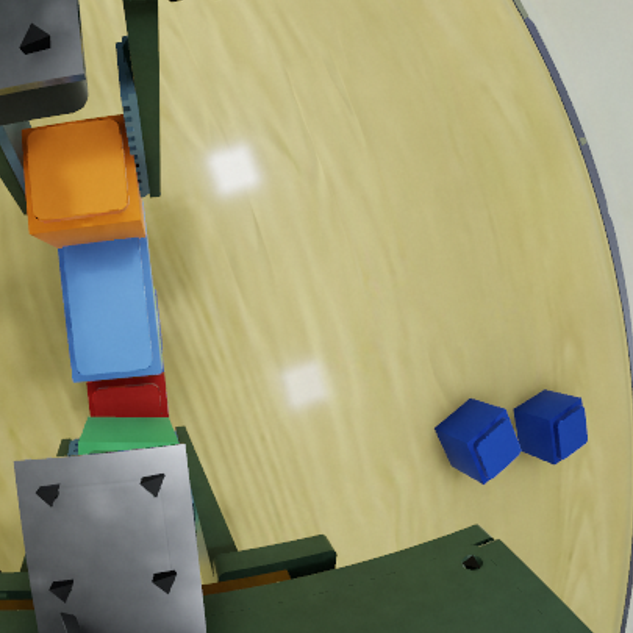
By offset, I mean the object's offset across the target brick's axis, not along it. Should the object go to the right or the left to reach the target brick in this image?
The left
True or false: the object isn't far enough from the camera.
False
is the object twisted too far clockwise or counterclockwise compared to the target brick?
clockwise
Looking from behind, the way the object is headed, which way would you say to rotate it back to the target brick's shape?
Counterclockwise.
